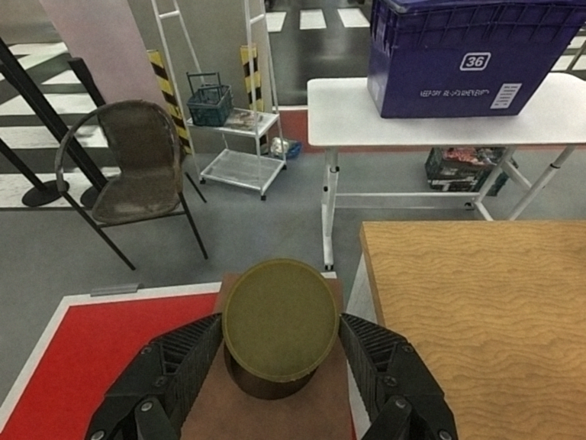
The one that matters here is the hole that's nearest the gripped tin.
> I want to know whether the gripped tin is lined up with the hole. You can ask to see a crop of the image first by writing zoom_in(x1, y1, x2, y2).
zoom_in(180, 230, 390, 440)
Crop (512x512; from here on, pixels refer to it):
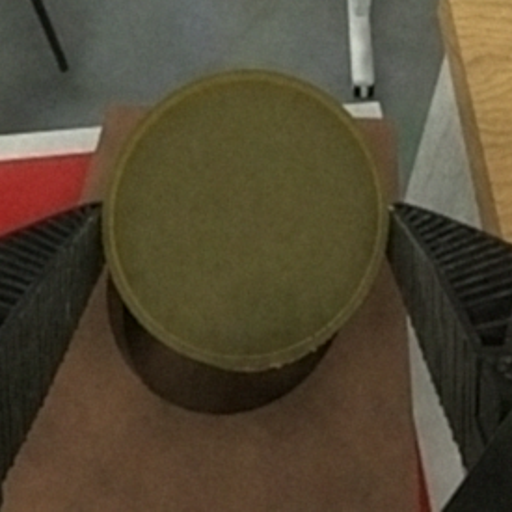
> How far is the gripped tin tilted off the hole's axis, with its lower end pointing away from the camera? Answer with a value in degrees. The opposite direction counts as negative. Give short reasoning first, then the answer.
If it were straight, the gripped tin would be seen about 21° from end-on
It's seen about 12° from end-on
Its tail end leans 21 - 12 = 9° toward the camera, so its lower end points away from the camera
Final answer: +9
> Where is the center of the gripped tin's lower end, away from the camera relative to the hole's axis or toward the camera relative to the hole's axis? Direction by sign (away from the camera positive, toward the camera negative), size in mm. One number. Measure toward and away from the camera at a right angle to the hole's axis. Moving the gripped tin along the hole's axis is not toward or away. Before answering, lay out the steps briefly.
Lower end at (251, 231), hole at (227, 269)
Gap along the axis ≈ 7.6 mm
Pushed straight in, it lands at (252, 240)
Its miss has a component of 21.3 px away from the camera
Scale that way ≈ 3.2 px/mm
Offset = 21.3 / 3.2 = 6.7 mm
Final answer: +6.7
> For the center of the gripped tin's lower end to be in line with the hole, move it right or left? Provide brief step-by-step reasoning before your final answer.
Lower end at (251, 231), hole at (227, 269)
Gap along the axis ≈ 7.6 mm
Pushed straight in, it lands at (252, 240)
Its miss has a component of 30.7 px right
Scale that way ≈ 3.17 px/mm
Offset = 30.7 / 3.17 = 9.7 mm
Final answer: Left
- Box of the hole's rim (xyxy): [106, 157, 348, 415]
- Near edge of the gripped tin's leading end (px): (281, 366)
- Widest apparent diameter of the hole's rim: 260 px
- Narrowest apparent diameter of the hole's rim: 237 px
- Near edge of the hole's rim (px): (254, 409)
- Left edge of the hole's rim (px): (106, 303)
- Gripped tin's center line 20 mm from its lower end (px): (248, 216)
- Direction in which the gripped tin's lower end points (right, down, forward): [0.00, 0.55, 0.83]
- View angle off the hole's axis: 19°
